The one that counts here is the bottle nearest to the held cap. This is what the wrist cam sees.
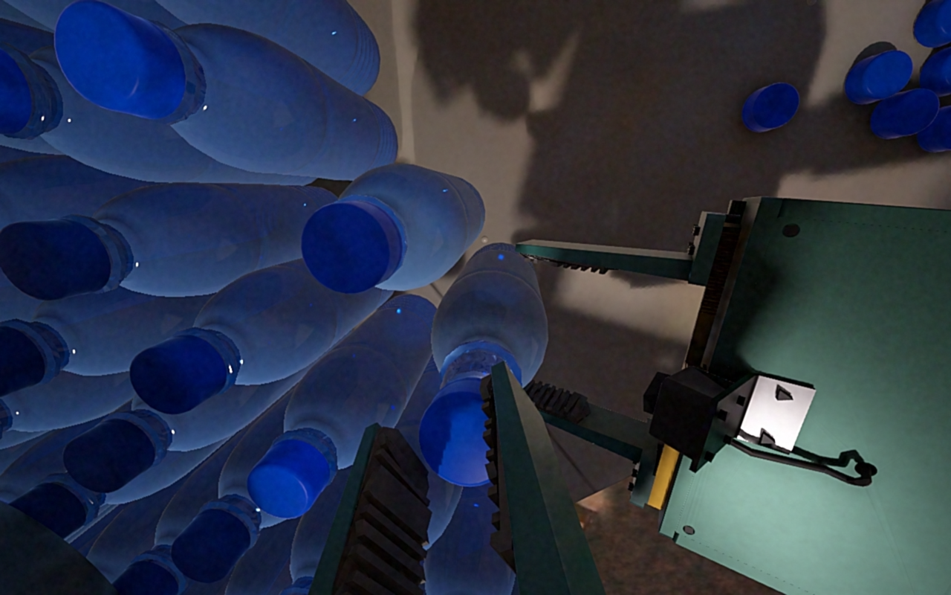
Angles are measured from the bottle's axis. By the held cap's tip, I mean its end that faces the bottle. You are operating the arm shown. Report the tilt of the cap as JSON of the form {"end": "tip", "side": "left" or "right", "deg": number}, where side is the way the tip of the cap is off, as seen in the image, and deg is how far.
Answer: {"end": "tip", "side": "right", "deg": 6}
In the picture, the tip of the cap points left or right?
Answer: right
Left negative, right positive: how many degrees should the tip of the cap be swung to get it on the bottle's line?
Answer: -6°
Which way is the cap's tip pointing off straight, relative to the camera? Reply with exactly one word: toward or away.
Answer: away
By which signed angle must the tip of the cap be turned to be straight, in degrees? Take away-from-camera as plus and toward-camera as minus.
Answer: -10°
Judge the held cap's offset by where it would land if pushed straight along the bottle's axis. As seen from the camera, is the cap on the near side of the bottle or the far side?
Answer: far
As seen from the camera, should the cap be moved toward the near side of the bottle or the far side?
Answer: near
